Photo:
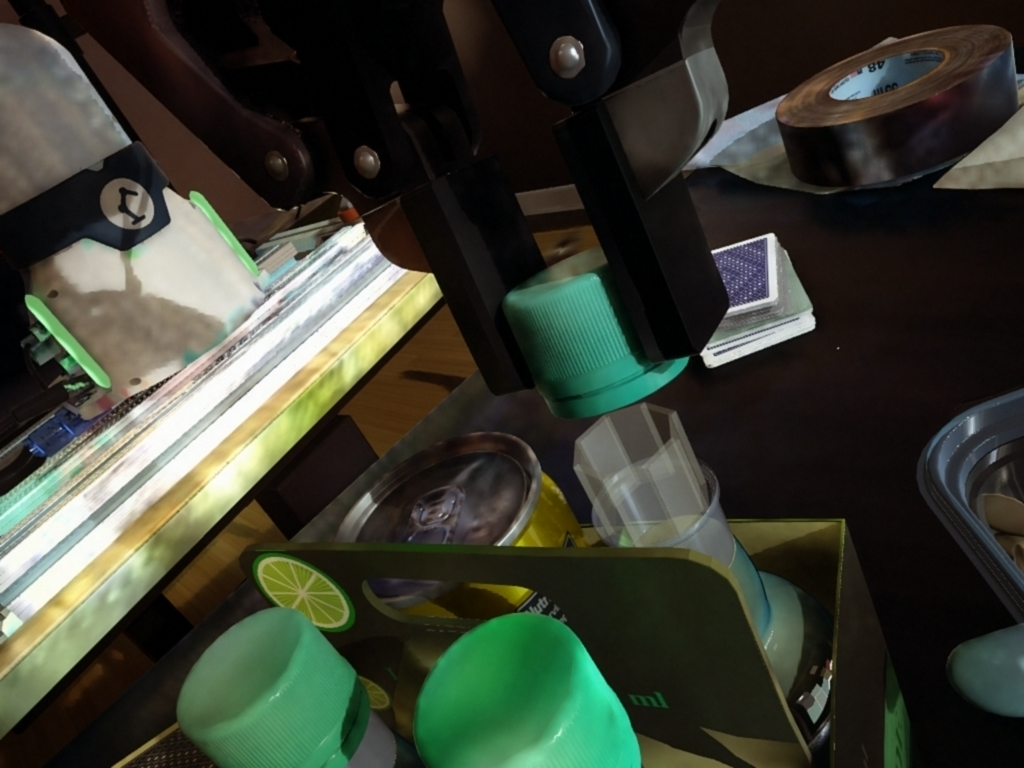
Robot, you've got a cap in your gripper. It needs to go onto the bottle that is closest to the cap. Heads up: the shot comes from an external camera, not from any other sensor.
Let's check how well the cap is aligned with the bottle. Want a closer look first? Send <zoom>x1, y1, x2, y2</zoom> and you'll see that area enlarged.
<zoom>500, 210, 830, 540</zoom>
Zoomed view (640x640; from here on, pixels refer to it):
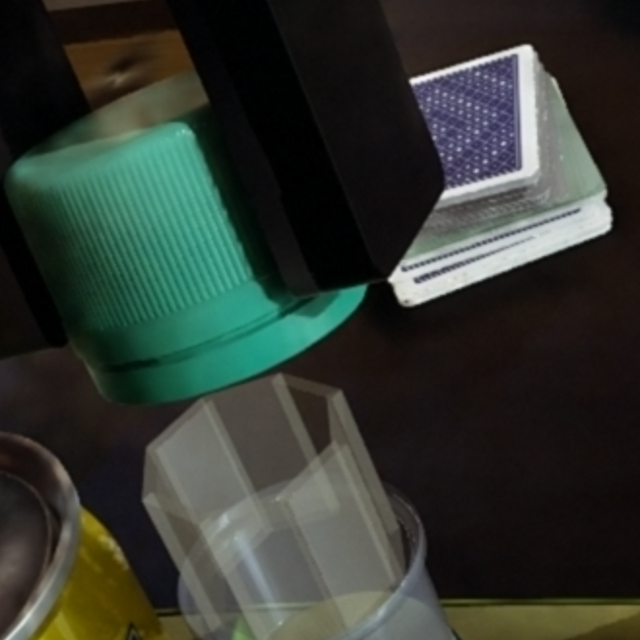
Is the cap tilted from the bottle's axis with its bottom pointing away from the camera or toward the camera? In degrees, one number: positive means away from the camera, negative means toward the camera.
-13
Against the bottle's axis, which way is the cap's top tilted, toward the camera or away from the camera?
away
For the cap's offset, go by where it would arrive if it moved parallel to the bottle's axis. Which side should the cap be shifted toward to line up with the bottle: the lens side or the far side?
the far side
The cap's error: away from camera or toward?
Toward the camera.
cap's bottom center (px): [230, 333]
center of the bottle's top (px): [241, 445]
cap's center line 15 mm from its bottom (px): [162, 178]
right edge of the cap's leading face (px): [364, 274]
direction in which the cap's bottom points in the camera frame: [0.42, 0.87, 0.26]
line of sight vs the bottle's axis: 55°
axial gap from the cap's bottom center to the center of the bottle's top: 11.8 mm
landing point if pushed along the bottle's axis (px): [277, 435]
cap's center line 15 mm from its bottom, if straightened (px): [165, 190]
